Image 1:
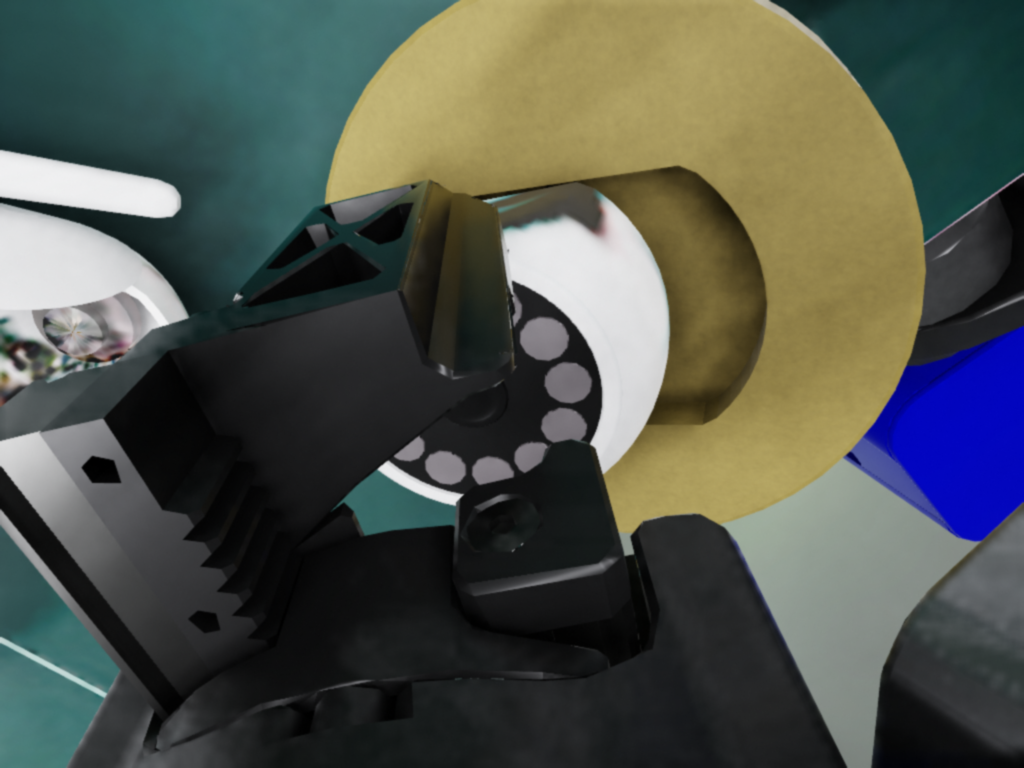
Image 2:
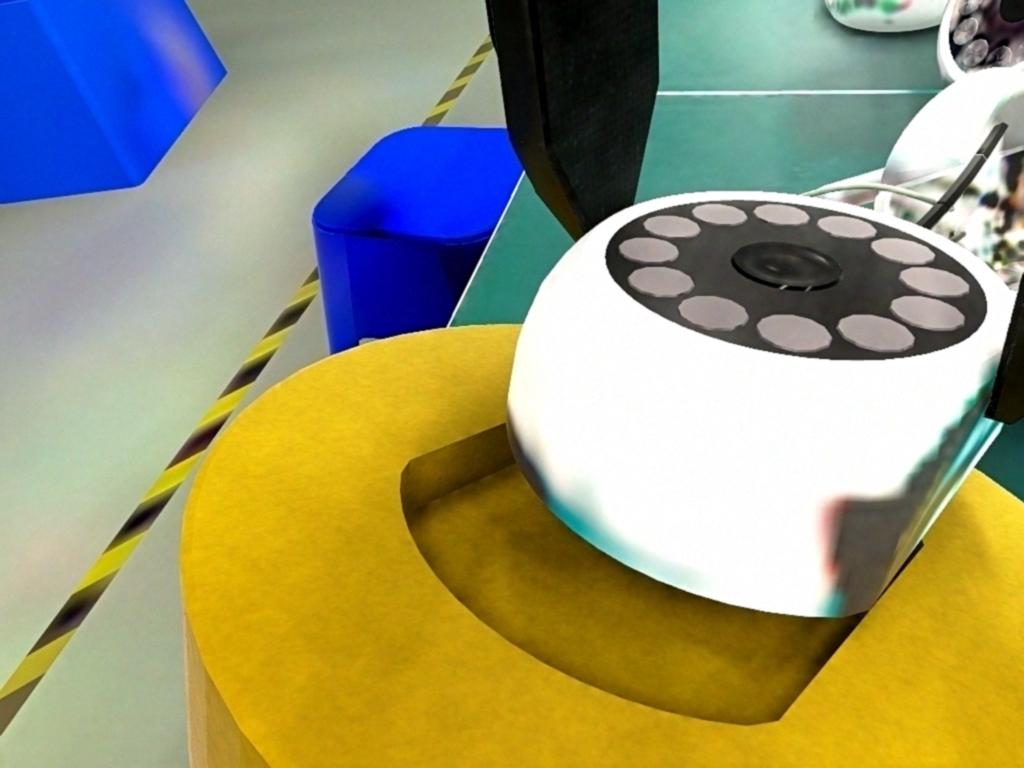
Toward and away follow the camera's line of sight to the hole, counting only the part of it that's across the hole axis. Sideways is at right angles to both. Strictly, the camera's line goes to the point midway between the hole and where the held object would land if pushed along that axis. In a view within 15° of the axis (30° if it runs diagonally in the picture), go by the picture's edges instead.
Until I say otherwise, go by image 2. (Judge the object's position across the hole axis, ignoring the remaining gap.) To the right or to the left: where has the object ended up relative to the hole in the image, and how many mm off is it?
To the right, 9 mm

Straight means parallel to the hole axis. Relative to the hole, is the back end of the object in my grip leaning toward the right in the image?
No

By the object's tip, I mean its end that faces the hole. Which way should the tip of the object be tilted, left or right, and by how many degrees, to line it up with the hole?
Left, 4.6 degrees

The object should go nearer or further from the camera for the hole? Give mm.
Nearer, 17 mm.

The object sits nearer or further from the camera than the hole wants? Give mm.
Further, 17 mm.

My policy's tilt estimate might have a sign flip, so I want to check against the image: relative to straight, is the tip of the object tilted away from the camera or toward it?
The tip is tilted away from the camera.

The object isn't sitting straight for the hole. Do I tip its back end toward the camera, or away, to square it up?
Away
